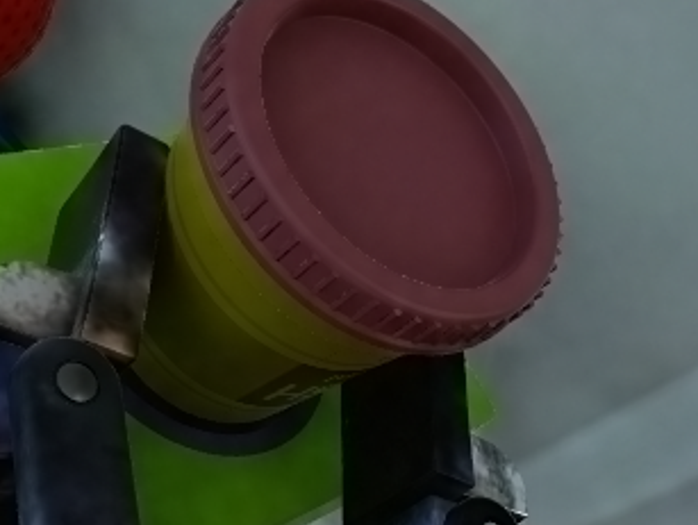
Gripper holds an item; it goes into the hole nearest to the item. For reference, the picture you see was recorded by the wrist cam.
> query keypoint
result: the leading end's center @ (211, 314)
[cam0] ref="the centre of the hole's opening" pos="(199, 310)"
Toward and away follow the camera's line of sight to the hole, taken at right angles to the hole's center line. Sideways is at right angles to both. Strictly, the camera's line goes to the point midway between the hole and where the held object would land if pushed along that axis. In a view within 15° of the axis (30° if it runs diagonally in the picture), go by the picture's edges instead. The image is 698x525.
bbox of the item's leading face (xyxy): [101, 210, 311, 424]
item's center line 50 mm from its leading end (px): (405, 138)
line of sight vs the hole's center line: 45.2°
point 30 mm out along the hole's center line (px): (313, 207)
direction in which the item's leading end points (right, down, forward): [-0.54, 0.40, 0.74]
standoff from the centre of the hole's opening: 2.9 mm
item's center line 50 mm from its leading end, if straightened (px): (425, 124)
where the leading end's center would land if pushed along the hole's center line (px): (201, 323)
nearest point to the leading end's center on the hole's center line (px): (209, 301)
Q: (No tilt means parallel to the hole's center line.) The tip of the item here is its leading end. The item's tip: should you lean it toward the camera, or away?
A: toward
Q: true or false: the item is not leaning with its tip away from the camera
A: false
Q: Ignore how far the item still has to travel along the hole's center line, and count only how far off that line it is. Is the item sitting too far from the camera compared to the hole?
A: No
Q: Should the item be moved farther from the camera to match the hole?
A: Yes
